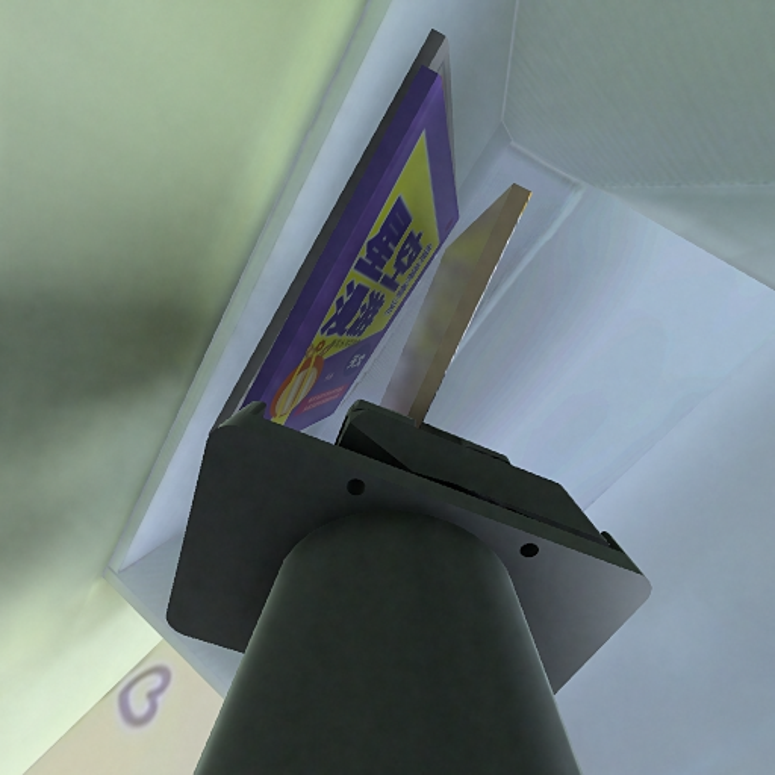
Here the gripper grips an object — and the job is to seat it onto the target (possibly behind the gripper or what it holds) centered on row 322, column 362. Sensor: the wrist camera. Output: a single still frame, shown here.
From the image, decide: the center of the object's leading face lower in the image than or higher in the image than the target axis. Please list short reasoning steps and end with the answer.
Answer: Leading end at (395, 391), target at (362, 322)
Gap along the axis ≈ 47.3 mm
Pushed straight on, it lands at (340, 351)
Its miss has a component of 36.1 px toward the bottom of the picture
Scale that way ≈ 1.45 px/mm
Offset = 36.1 / 1.45 = 24.9 mm
So: lower

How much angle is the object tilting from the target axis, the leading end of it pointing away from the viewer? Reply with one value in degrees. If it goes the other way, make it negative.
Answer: -14

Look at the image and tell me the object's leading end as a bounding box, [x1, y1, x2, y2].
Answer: [319, 182, 513, 608]

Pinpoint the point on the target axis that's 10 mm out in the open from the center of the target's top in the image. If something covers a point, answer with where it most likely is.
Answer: (374, 330)

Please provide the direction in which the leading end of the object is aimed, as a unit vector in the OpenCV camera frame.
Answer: [-0.93, -0.37, -0.08]
